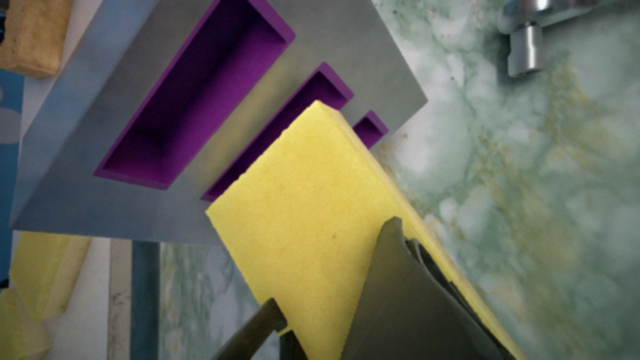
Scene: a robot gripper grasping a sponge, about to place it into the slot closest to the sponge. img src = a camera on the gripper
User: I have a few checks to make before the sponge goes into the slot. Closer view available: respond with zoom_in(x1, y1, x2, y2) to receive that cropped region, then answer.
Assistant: zoom_in(70, 0, 430, 360)
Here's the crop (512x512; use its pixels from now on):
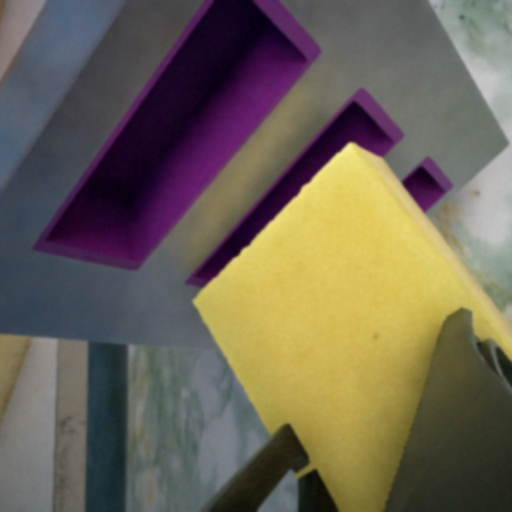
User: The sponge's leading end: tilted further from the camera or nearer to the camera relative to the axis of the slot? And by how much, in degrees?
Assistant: 20° nearer
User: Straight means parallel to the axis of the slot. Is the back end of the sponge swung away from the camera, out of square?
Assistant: Yes
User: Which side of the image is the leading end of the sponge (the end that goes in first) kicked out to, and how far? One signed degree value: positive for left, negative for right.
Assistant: 5°
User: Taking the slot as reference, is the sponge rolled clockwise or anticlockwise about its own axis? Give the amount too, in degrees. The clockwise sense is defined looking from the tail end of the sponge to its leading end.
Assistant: 4° anticlockwise
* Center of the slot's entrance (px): [293, 209]
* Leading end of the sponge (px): [282, 229]
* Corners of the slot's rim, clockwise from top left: [353, 99], [396, 141], [249, 289], [192, 276]
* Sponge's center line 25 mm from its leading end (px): [329, 299]
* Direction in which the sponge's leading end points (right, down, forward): [-0.56, -0.80, 0.22]
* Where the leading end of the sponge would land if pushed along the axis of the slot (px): [276, 216]
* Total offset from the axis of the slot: 6 mm
